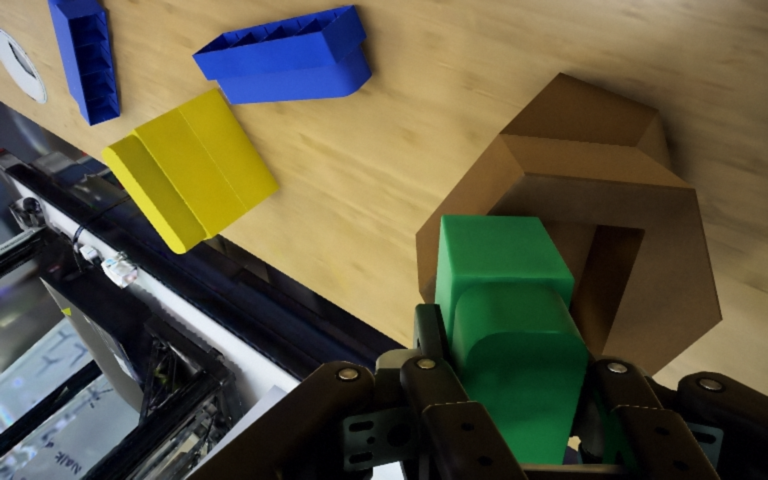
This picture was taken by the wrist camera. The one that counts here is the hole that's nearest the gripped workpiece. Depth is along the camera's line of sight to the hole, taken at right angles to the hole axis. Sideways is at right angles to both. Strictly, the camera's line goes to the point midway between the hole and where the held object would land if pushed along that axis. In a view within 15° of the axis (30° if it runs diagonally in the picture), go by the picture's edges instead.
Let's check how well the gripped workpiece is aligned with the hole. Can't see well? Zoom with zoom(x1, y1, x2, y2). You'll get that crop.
zoom(300, 20, 760, 480)
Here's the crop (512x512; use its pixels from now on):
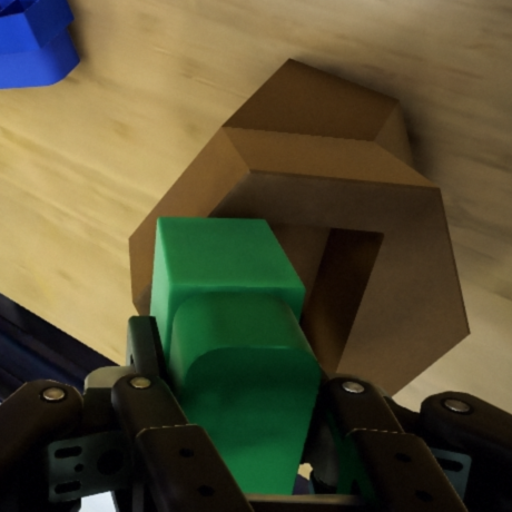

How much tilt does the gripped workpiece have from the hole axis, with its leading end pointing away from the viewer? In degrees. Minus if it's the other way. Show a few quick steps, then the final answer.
Leading end at x=200, y=309
50 mm back along its center line: x=231, y=428
If it were straight, that would be at x=230, y=427
The difference has a component of 1.9 px away from the viewer
At about 3.28 px/mm, that's 1.9 / 3.28 = 0.6 mm
Its tail end leans asin(0.6 / 50) = 1° that way, so its leading end points toward the viewer
=> -1

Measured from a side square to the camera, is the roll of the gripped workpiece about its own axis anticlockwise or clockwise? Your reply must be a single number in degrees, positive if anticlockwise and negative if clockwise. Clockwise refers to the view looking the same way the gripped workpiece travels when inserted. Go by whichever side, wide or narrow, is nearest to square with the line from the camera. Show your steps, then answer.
Across its leading end, its midline runs from x=150, y=308 to x=250, y=311
Square to the camera, that would run from x=151, y=321 to x=250, y=298
So it's rolled about 18° clockwise
=> -18

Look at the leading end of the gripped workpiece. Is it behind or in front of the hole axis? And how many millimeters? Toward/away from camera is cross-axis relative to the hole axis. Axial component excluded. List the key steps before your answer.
Leading end at x=200, y=309, hole at x=302, y=318
Gap along the axis ≈ 2.8 mm
Pushed straight in, it lands at x=199, y=305
Its miss has a component of 47.1 px toward the viewer
Scale that way ≈ 2.63 px/mm
Offset = 47.1 / 2.63 = 17.9 mm
=> 17.9 mm in front

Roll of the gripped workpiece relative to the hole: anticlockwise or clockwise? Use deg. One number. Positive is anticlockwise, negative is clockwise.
+4

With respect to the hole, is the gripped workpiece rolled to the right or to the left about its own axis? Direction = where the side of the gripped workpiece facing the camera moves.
left

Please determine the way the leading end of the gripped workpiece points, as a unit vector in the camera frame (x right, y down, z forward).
[0.02, -0.45, 0.89]

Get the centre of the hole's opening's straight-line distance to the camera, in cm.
19.5 cm

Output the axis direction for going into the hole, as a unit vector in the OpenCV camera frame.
[0.03, -0.44, 0.90]

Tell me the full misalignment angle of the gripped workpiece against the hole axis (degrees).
1
